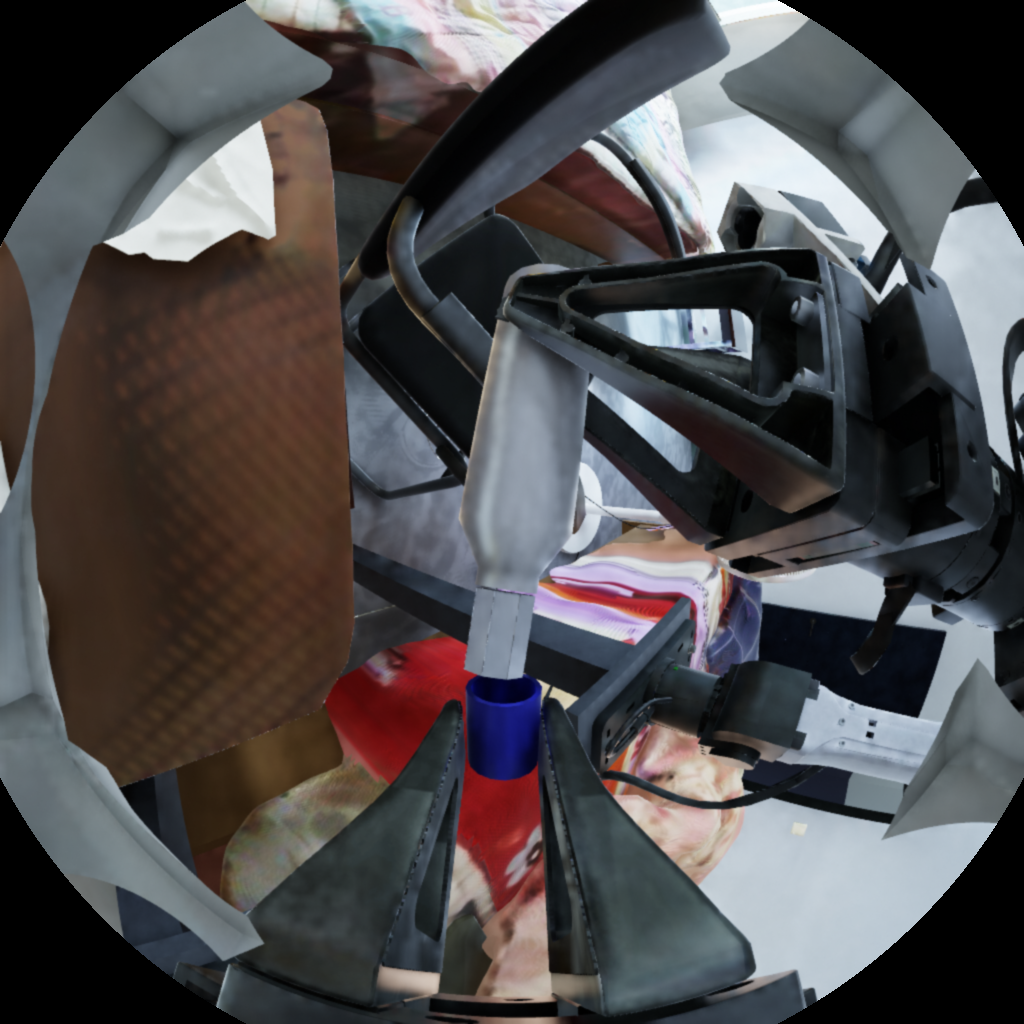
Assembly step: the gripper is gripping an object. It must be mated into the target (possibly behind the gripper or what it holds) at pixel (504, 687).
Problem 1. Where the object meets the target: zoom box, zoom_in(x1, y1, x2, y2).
zoom_in(310, 450, 670, 810)
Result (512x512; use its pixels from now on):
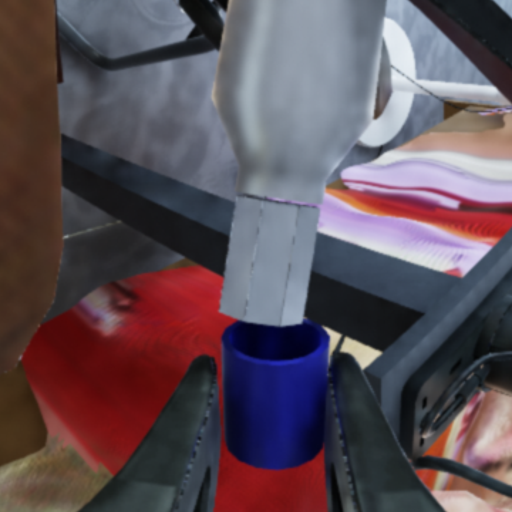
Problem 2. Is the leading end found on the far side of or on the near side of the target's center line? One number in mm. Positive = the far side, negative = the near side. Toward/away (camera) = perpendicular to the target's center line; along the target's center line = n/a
-2.8
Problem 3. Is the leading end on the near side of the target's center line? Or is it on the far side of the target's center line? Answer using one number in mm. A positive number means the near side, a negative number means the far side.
2.8
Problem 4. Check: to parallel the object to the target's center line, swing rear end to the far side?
No
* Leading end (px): (259, 314)
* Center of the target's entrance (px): (276, 337)
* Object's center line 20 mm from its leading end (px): (279, 190)
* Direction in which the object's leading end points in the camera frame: [-0.15, 0.97, -0.17]
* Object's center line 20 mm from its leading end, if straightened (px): (260, 192)
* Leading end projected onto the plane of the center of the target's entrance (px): (259, 345)
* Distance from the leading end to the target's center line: 3.9 mm
